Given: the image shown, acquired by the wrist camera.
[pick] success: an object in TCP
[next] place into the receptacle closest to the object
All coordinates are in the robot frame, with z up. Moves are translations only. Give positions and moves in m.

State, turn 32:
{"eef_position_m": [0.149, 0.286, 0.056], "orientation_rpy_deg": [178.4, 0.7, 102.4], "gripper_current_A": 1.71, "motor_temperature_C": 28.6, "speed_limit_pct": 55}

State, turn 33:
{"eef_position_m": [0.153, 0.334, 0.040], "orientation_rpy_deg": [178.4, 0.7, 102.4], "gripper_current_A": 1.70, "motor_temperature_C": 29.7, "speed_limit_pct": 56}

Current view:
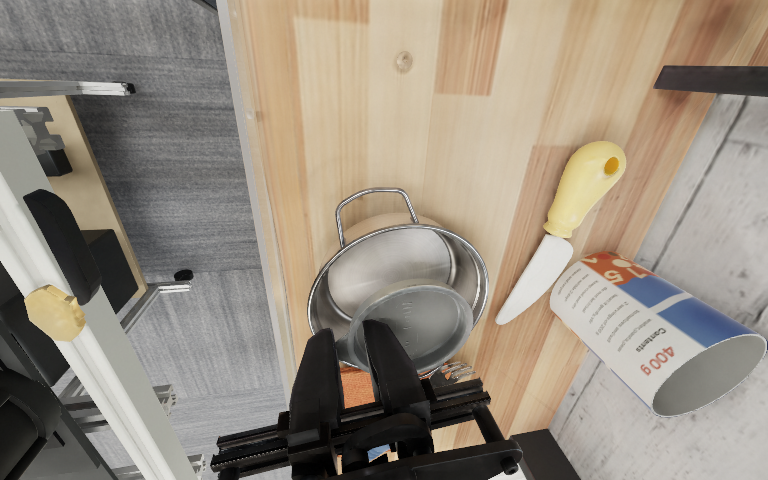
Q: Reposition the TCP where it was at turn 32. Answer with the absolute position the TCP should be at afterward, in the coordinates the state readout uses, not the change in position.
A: [0.149, 0.286, 0.056]

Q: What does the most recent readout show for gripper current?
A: 1.70 A

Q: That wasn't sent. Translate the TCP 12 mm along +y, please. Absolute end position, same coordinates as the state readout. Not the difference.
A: [0.153, 0.346, 0.040]
